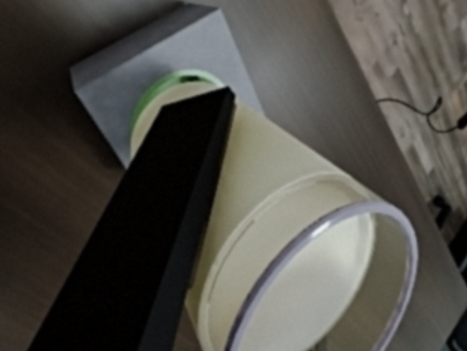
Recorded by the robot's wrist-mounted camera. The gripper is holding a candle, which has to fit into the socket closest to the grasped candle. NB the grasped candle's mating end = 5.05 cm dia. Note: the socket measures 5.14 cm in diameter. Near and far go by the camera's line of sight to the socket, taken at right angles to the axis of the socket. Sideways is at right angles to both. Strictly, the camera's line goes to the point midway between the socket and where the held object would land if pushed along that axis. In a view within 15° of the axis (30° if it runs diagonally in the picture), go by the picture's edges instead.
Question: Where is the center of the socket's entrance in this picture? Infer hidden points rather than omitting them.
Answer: (185, 122)
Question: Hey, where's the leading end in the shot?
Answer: (188, 135)
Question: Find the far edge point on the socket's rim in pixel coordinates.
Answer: (211, 150)
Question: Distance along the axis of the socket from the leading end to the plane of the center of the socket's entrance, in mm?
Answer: 29.9 mm
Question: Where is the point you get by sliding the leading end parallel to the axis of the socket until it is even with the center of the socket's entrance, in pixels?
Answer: (166, 110)
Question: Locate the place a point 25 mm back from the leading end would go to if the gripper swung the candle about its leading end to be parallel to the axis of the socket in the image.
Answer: (213, 164)
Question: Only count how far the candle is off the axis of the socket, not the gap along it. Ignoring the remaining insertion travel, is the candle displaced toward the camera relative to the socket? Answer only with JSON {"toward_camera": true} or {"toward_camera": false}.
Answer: {"toward_camera": true}
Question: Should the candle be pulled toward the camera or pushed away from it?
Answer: pushed
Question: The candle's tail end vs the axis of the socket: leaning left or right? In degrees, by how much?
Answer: 1° left
